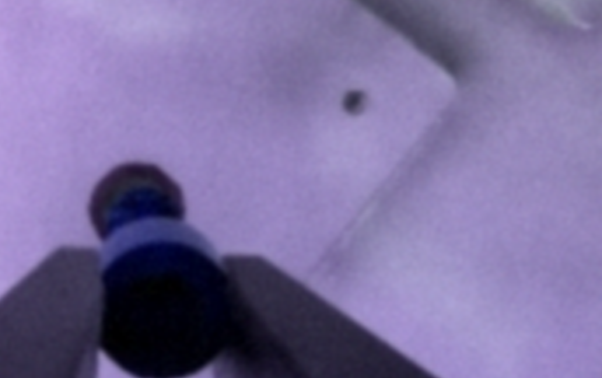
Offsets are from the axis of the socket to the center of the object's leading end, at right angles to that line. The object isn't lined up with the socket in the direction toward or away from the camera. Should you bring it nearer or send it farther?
Farther
